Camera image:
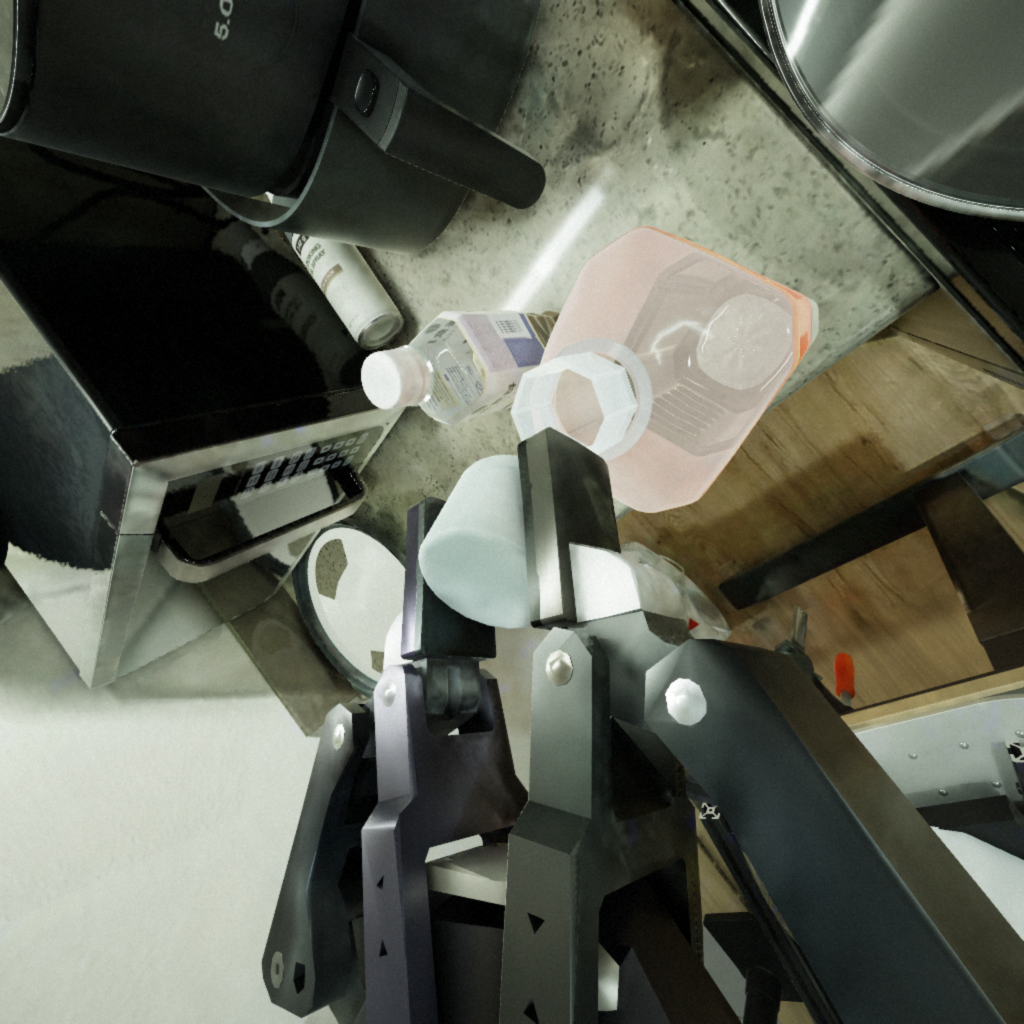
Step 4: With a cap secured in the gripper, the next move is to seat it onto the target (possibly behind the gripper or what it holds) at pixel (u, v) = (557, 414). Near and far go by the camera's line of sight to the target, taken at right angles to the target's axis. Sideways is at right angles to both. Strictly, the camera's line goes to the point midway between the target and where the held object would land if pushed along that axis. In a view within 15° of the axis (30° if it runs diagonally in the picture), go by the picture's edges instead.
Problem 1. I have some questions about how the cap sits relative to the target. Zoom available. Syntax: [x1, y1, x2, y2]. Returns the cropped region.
[300, 290, 690, 680]
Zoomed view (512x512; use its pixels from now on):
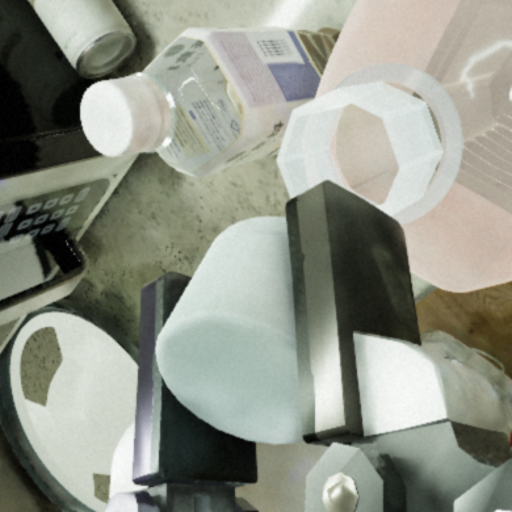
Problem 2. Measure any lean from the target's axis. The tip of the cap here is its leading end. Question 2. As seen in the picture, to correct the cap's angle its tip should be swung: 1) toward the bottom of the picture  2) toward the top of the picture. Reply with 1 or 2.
1
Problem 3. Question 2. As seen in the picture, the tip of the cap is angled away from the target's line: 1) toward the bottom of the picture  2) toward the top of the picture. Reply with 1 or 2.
2
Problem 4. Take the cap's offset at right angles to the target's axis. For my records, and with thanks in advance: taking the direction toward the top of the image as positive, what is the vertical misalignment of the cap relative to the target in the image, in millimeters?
-15.9 mm
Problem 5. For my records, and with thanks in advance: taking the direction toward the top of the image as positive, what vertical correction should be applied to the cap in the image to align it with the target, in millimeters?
+15.9 mm
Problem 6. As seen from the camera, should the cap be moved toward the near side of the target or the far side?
near
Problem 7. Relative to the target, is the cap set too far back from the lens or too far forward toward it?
Too far back from the lens, 12.5 mm.
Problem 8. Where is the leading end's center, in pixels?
(288, 289)
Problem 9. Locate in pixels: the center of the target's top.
(338, 163)
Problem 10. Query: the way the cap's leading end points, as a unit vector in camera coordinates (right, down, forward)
[0.30, -0.65, 0.70]
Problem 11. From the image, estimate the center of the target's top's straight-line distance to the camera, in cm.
12.0 cm
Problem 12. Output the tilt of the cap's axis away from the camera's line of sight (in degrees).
45
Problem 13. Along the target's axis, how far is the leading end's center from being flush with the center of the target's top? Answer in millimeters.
14.7 mm
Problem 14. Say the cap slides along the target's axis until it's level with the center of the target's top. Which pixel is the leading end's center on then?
(325, 264)
